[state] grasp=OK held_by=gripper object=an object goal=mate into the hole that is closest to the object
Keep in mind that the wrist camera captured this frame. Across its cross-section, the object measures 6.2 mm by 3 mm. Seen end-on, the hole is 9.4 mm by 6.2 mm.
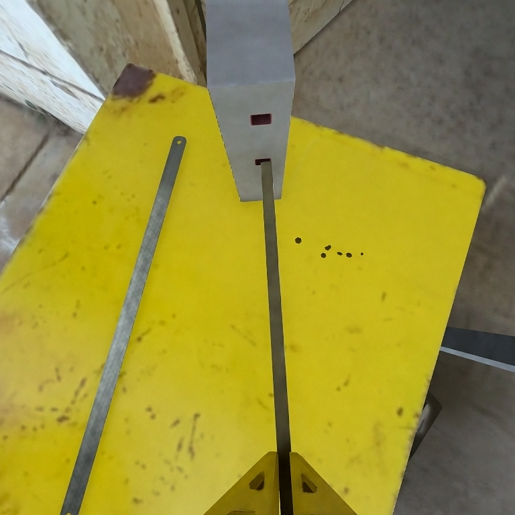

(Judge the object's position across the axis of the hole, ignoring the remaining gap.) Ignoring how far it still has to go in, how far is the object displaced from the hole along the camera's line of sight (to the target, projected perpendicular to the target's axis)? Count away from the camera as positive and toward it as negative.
-9.7 mm
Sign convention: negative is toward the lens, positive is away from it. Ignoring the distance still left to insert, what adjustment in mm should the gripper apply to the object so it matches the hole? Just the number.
9.7
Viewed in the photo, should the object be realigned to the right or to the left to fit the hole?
Left
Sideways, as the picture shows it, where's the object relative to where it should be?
Too far right
